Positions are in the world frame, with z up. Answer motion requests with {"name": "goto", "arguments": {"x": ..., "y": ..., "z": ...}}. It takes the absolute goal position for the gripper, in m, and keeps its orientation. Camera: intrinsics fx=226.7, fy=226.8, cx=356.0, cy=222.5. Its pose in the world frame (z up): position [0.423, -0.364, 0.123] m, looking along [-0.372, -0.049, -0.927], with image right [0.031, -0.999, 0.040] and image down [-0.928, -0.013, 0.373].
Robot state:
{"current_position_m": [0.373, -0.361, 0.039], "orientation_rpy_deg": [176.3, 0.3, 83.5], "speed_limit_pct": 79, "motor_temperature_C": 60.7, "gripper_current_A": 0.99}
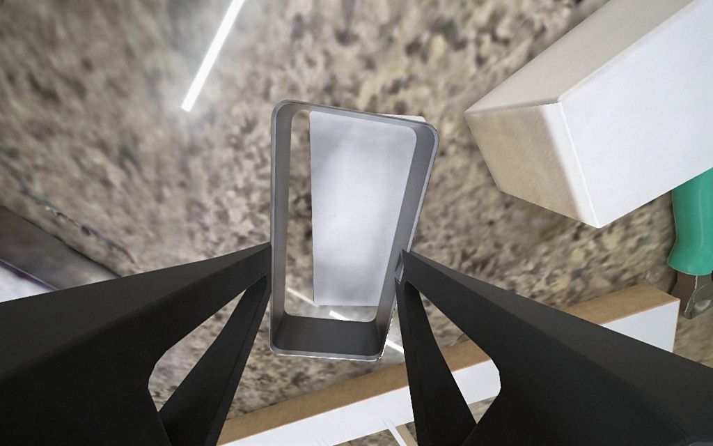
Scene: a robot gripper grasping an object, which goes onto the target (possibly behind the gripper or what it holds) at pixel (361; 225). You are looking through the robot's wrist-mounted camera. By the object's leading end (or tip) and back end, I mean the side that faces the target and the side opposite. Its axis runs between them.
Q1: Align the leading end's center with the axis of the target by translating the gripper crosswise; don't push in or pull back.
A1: {"name": "goto", "arguments": {"x": 0.376, "y": -0.371, "z": 0.039}}
